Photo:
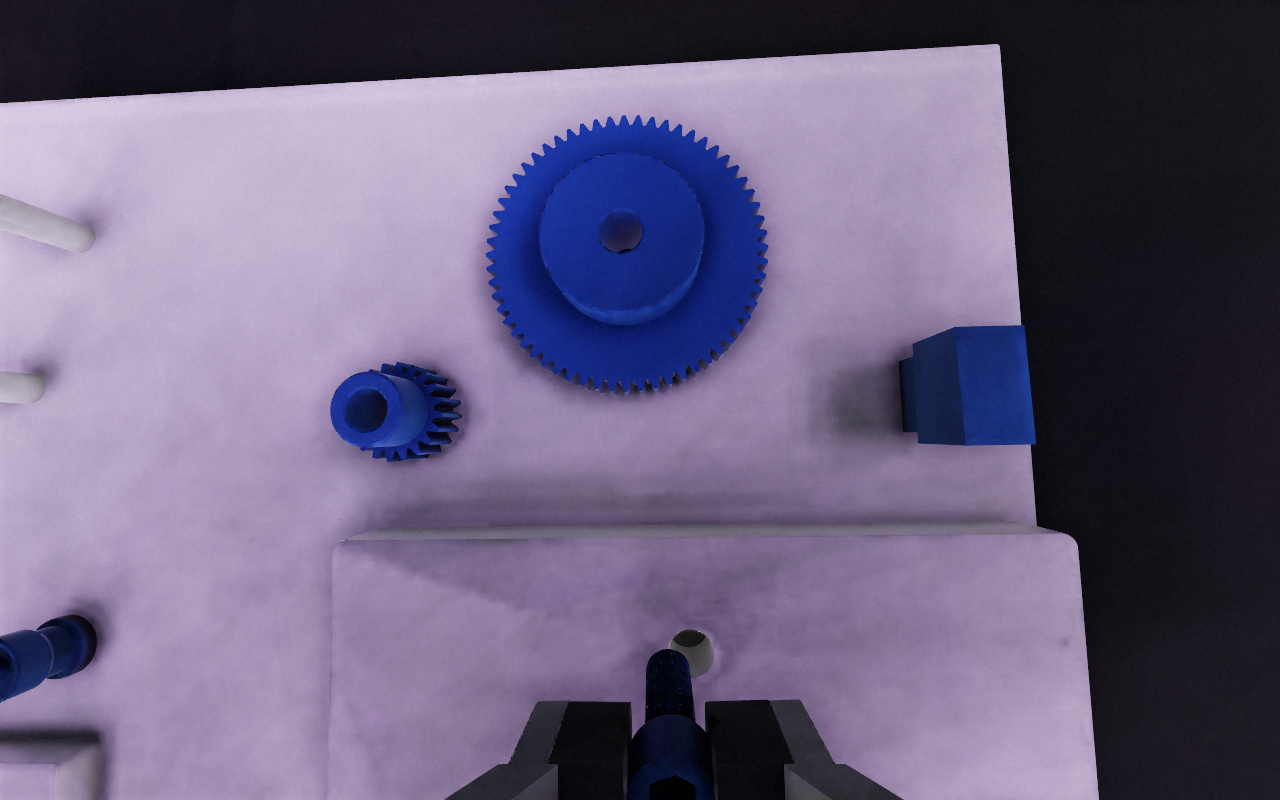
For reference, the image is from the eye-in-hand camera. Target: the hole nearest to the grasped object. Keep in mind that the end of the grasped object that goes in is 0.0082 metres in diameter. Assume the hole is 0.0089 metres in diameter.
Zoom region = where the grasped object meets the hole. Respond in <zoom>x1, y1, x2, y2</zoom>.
<zoom>530, 520, 810, 800</zoom>
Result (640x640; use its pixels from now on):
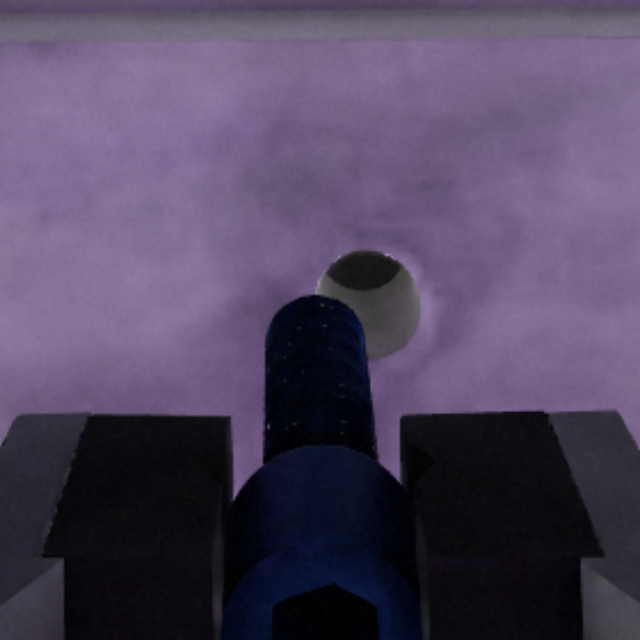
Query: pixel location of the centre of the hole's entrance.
(367, 305)
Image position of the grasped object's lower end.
(315, 336)
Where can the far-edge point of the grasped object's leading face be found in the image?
(317, 383)
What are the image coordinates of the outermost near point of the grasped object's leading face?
(312, 289)
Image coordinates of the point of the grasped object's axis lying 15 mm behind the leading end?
(318, 476)
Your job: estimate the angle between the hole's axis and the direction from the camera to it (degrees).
23°
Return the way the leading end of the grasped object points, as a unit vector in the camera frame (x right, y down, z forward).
[0.04, -0.11, 0.99]
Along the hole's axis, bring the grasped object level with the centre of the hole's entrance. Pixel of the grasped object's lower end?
(314, 309)
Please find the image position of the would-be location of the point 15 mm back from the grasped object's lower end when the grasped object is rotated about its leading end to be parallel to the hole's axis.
(315, 438)
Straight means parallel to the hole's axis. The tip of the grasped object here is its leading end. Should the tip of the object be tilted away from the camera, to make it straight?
Yes
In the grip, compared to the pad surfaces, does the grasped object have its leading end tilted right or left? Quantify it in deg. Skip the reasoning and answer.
0°
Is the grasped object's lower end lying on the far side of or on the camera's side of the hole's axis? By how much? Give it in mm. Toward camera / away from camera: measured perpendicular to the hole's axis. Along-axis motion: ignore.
far side, 0.2 mm
